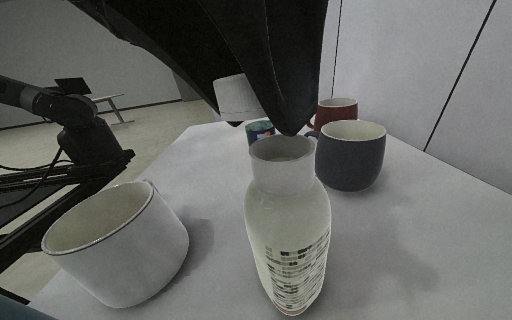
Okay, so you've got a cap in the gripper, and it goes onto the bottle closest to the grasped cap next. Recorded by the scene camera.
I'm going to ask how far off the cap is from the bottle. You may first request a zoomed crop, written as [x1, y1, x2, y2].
[160, 60, 320, 220]
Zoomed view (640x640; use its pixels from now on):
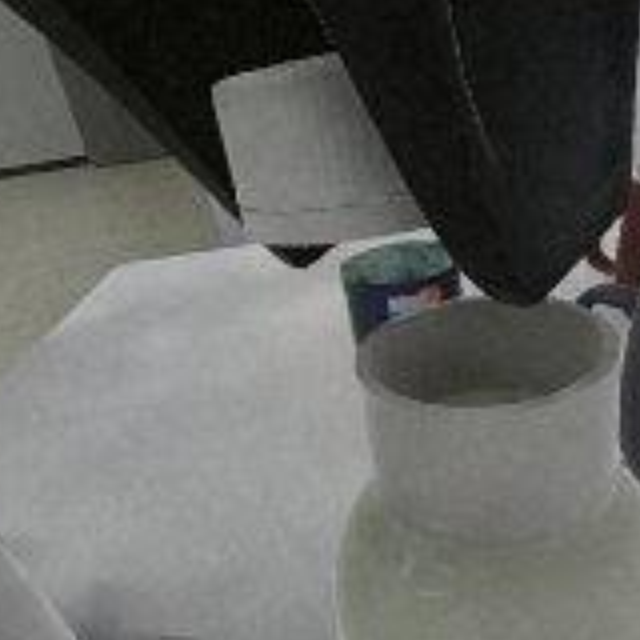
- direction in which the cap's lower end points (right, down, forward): [0.18, 0.88, 0.45]
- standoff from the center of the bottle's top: 16.5 mm
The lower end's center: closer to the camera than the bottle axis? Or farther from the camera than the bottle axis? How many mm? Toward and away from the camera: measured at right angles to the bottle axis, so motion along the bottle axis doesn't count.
farther, 11.2 mm
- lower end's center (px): (392, 202)
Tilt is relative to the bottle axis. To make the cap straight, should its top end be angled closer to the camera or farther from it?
It should be angled closer to the camera.
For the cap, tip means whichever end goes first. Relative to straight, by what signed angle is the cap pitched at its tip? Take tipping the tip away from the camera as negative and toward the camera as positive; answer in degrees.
+4°
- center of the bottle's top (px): (482, 344)
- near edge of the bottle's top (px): (498, 415)
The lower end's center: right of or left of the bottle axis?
left
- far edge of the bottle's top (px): (471, 294)
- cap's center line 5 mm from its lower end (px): (386, 162)
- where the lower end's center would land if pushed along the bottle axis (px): (408, 317)
